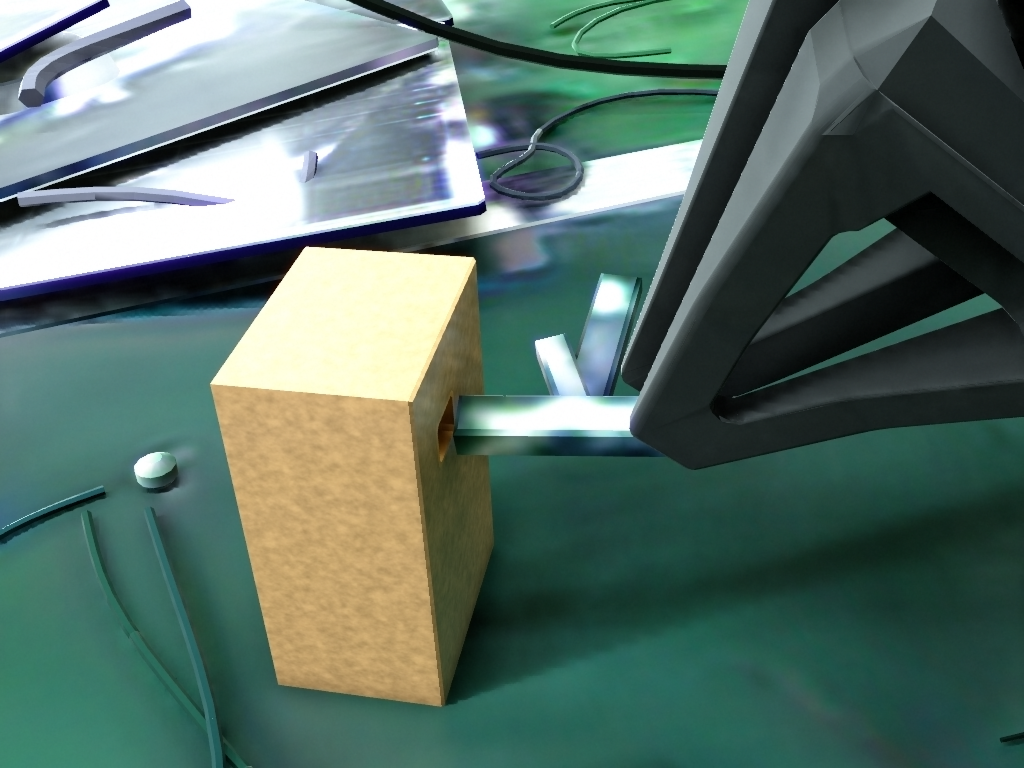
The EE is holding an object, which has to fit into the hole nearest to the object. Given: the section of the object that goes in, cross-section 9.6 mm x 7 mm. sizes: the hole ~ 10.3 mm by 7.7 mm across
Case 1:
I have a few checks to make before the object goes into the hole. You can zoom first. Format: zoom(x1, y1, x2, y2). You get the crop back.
zoom(360, 290, 630, 560)
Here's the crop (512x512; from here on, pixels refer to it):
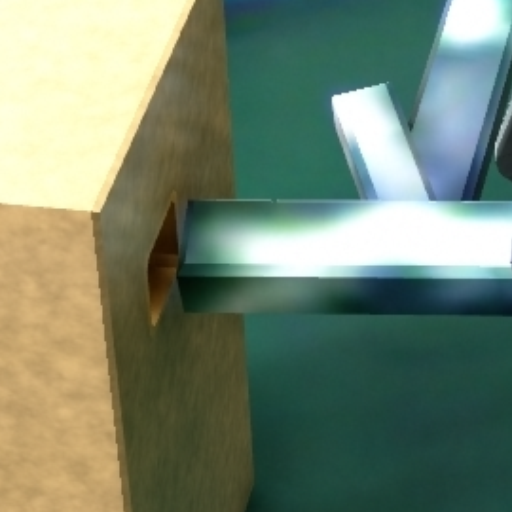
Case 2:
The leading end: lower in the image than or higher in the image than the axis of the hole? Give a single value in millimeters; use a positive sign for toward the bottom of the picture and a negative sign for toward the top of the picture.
-0.9
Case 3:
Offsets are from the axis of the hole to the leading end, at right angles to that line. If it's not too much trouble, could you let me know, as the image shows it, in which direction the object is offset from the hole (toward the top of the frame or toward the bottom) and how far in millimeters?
Toward the top of the frame, 0.9 mm
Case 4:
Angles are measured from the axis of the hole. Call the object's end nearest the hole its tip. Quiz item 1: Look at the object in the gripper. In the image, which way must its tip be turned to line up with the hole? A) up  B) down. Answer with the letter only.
A
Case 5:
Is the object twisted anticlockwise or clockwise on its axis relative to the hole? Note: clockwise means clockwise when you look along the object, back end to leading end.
Anticlockwise
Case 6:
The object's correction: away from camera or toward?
Toward the camera.
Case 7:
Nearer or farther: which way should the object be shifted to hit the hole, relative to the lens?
Nearer
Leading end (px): (183, 255)
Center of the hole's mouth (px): (163, 263)
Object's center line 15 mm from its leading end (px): (344, 263)
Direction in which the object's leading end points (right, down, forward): [-0.98, -0.04, 0.17]
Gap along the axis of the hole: 0.7 mm
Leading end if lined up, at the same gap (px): (170, 263)
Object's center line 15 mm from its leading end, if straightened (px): (343, 270)
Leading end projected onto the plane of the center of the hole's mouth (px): (176, 254)
